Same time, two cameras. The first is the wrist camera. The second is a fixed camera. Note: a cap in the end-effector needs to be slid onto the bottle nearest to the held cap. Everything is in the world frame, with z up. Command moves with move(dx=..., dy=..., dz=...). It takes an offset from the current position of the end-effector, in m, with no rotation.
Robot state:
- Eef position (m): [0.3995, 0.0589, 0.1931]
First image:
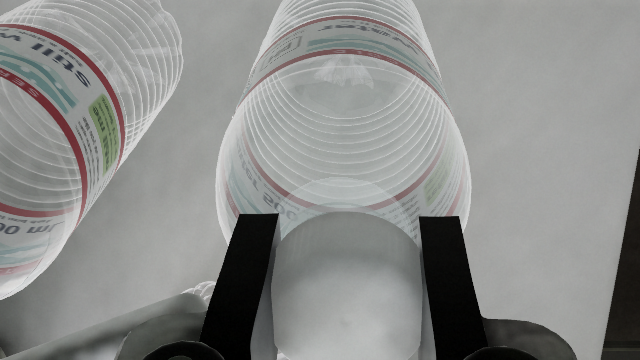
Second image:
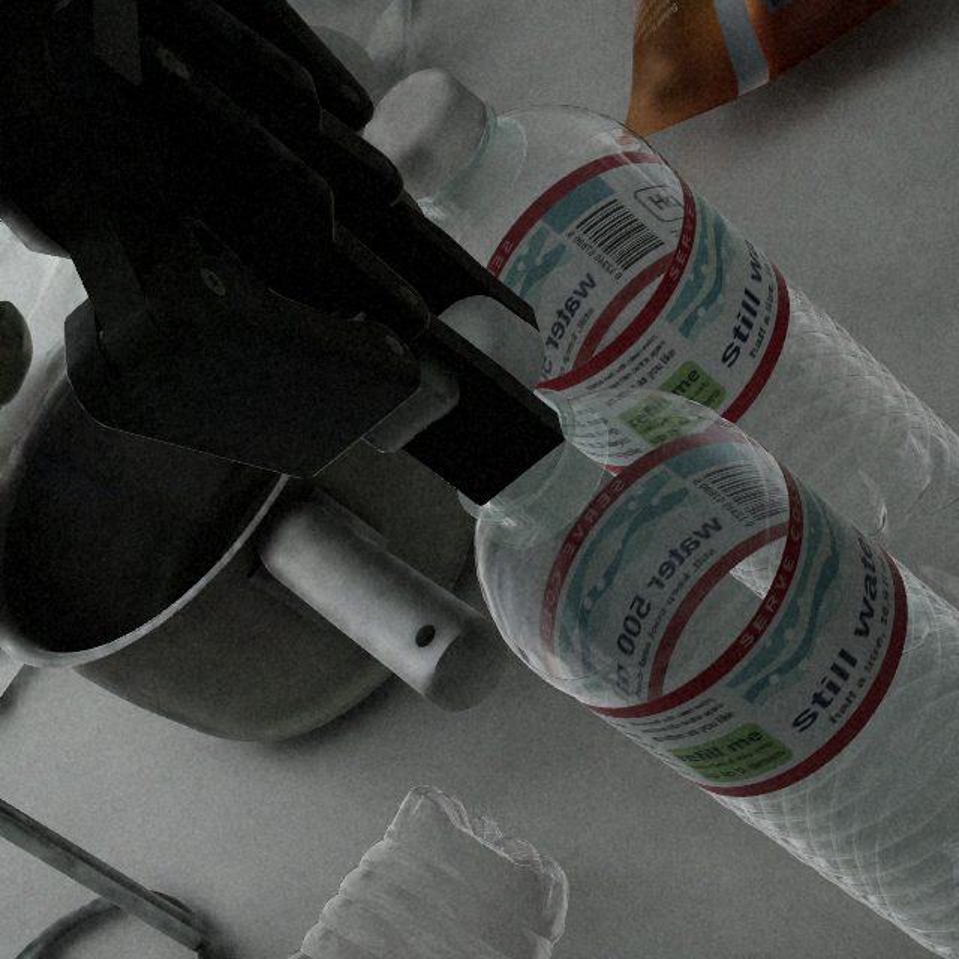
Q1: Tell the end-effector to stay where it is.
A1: move(dx=0.0000, dy=0.0000, dz=0.0000)

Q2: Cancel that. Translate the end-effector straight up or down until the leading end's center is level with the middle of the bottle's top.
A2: move(dx=0.0000, dy=0.0000, dz=-0.0168)
